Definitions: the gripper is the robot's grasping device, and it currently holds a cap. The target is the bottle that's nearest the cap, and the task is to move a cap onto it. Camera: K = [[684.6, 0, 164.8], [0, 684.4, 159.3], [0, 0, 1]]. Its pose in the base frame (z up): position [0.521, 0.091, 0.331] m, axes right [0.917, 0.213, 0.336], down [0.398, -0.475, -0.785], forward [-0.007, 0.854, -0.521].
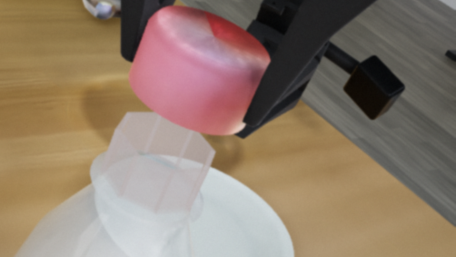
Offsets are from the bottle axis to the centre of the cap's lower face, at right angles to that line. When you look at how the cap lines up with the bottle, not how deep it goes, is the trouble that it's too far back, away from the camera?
Yes

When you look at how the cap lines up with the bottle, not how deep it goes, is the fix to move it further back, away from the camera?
No

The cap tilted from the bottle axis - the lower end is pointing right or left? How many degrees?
1° left

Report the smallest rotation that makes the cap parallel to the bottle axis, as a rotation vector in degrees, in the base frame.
[0, -1, 0]

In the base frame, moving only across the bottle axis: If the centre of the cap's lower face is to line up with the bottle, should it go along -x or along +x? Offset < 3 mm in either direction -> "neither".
neither

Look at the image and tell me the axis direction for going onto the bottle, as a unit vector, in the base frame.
[0.00, 0.00, -1.00]

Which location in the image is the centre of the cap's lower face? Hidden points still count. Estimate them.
(188, 96)

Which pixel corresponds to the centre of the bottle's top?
(166, 140)

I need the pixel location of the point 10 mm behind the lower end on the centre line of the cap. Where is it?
(203, 62)

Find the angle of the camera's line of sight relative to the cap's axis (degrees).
64

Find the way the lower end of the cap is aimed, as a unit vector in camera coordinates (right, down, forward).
[-0.35, 0.78, 0.52]

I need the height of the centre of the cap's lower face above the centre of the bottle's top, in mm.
12

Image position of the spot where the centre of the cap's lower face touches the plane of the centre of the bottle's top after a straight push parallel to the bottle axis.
(172, 133)

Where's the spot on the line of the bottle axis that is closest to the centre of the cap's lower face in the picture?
(182, 102)

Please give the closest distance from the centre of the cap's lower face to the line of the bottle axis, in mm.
5
